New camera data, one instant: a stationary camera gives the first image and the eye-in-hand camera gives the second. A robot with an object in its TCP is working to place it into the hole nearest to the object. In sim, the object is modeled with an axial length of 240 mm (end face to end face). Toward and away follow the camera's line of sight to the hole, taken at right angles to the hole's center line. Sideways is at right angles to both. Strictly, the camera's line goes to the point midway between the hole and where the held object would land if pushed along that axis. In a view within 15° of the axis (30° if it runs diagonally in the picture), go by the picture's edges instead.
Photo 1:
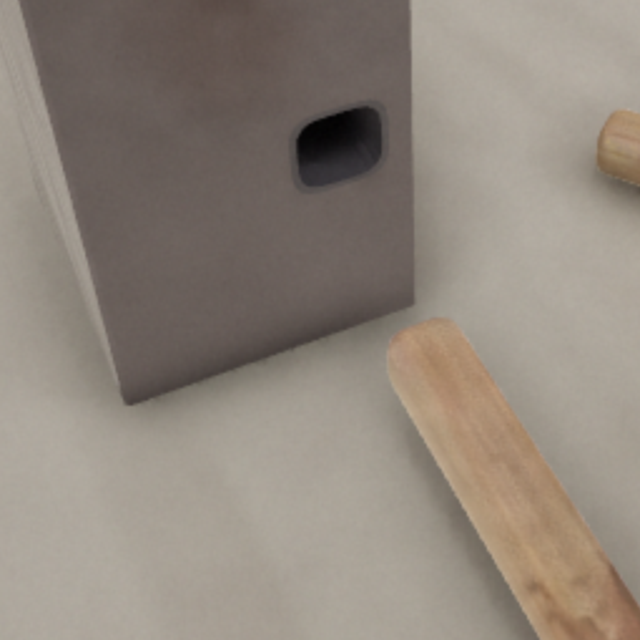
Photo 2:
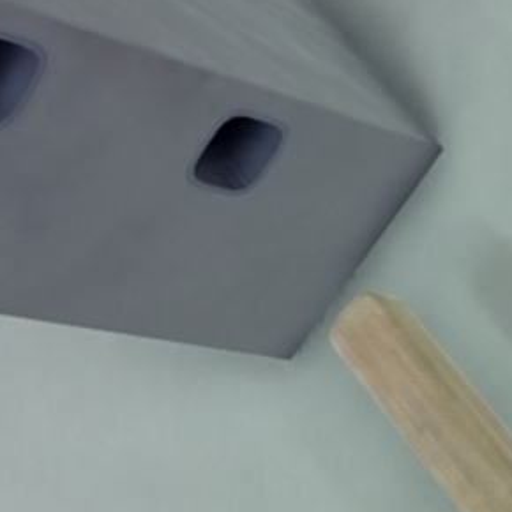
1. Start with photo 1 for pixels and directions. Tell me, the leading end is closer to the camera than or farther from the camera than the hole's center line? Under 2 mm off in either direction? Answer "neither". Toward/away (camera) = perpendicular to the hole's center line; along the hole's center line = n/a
farther

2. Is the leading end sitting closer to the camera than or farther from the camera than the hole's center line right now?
farther

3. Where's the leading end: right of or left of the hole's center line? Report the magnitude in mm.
left, 3.5 mm

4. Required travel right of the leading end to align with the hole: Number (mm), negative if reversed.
3.5

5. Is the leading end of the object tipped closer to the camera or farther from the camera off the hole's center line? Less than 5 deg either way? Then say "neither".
neither

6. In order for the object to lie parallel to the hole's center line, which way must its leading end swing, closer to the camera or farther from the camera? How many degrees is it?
farther, 1 deg

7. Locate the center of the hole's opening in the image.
(340, 147)

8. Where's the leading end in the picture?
(416, 341)

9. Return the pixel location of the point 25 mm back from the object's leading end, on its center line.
(544, 549)

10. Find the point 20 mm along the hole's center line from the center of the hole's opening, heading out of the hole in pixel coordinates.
(422, 279)

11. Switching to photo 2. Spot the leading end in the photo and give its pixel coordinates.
(359, 313)

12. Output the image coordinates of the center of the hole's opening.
(238, 153)

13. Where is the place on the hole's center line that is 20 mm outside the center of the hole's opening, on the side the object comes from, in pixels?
(327, 269)

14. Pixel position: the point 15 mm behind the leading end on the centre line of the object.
(437, 410)

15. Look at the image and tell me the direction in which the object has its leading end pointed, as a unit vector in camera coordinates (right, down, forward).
[-0.53, -0.64, 0.56]

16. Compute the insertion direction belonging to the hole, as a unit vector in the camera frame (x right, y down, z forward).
[-0.52, -0.65, 0.56]

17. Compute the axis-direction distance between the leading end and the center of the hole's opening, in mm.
23.4 mm

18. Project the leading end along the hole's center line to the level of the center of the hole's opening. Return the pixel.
(255, 177)

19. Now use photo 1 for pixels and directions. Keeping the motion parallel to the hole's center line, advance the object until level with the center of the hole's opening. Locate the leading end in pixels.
(322, 183)
